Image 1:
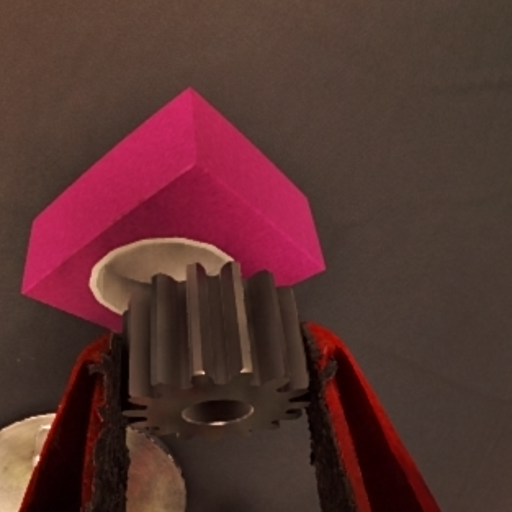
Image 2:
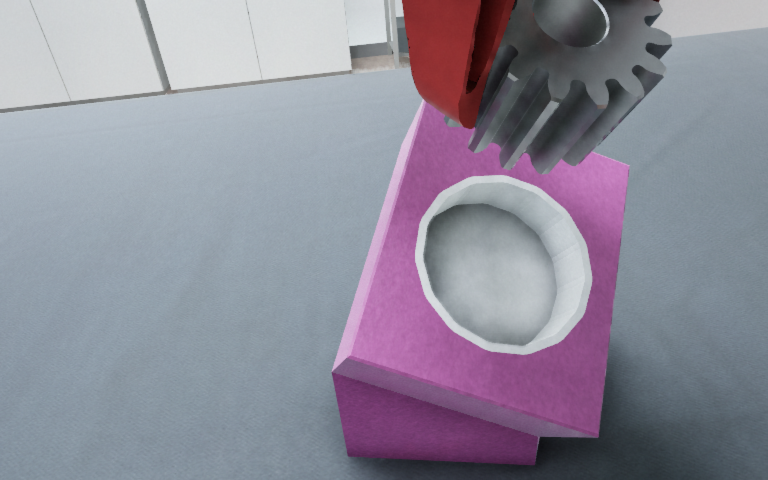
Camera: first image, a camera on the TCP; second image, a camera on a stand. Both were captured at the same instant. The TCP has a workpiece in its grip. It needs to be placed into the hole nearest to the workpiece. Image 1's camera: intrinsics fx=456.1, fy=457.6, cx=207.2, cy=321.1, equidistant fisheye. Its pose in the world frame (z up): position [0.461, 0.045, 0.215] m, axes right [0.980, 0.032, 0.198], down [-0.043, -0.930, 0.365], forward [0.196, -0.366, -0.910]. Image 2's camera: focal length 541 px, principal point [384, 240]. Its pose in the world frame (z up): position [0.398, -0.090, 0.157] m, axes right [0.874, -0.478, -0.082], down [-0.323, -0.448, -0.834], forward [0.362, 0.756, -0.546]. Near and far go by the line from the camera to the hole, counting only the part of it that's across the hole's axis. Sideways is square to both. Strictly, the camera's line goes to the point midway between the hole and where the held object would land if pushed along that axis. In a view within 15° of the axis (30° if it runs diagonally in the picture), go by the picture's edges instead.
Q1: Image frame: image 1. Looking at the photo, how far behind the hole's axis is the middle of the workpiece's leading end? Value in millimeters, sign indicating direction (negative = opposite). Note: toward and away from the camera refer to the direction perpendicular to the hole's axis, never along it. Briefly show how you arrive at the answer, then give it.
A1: Image 1: leading end at [210, 315], hole at [165, 285]
Image 2: leading end at [520, 96], hole at [506, 259]
Let g be the gap along the axis, d the offset away from image 1's camera, and s the offset to the right in image 1
s ≈ 12.1 mm
In image 1 it looks 7.7 mm out along the axis: 0.84 g + 0.54 d - 0.03 s = 7.7
In image 2 it looks -28.8 mm across the axis (down is positive): 1.0 d + 0.05 s = -28.8
Solving: g = 28.5 mm, d = -29.4 mm
Answer: -29.4
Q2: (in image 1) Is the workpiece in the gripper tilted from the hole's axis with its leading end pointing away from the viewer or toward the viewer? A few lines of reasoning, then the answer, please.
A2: If it were straight, the workpiece would be seen about 61° from end-on
It's seen about 58° from end-on
Its tail end leans 61 - 58 = 3° toward the viewer, so its leading end points away from the viewer
Answer: Away
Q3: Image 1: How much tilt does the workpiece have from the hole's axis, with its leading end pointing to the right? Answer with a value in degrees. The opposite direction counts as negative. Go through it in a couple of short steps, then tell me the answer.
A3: Leading end at [210, 315]
20 mm back along its center line: [215, 390]
If it were straight, that would be at [217, 392]
The difference has a component of 1.5 px to the left
At about 4.45 px/mm, that's 1.5 / 4.45 = 0.3 mm
Its tail end leans asin(0.3 / 20) = 1° that way, so its leading end points to the right
Answer: 1
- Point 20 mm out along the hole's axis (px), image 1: [167, 339]
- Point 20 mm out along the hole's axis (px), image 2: [540, 234]
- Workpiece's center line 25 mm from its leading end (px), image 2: [570, 16]
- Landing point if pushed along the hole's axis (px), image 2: [477, 153]
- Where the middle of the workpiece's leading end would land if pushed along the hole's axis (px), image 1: [201, 225]
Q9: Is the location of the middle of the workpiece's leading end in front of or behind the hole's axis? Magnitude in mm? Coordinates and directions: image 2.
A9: Behind, 18.5 mm
